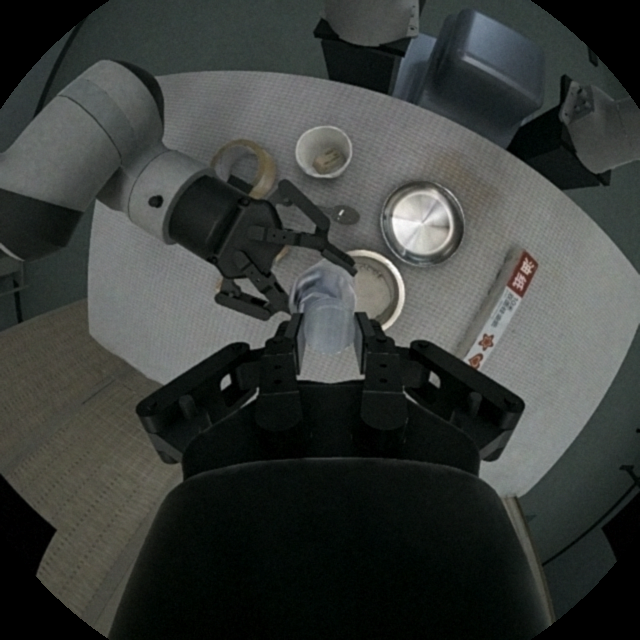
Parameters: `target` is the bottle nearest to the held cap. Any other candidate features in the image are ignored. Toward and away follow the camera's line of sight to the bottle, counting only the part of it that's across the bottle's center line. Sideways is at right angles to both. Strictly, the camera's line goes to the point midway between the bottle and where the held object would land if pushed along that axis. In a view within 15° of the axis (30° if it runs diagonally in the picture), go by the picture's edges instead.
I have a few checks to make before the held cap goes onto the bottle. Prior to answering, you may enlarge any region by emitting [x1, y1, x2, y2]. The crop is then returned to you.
[270, 250, 400, 380]
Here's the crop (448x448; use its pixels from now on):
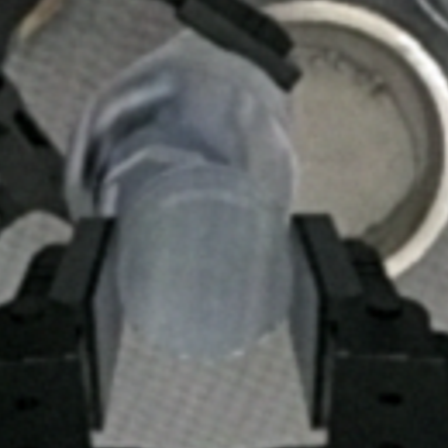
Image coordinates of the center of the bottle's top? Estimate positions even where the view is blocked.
(156, 221)
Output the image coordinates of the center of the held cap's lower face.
(203, 245)
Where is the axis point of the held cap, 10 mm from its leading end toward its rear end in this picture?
(204, 266)
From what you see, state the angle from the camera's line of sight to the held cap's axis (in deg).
21°
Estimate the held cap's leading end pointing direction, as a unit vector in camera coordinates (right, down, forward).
[0.02, -0.36, 0.93]
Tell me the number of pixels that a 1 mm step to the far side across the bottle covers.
4.8
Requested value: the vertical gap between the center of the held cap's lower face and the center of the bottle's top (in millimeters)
11.2 mm
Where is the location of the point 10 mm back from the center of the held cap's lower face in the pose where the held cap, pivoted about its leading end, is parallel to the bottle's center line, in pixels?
(198, 263)
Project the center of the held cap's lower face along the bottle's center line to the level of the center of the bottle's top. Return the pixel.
(209, 227)
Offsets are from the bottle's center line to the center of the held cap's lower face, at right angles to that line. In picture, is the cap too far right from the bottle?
Yes
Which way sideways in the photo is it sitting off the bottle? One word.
right
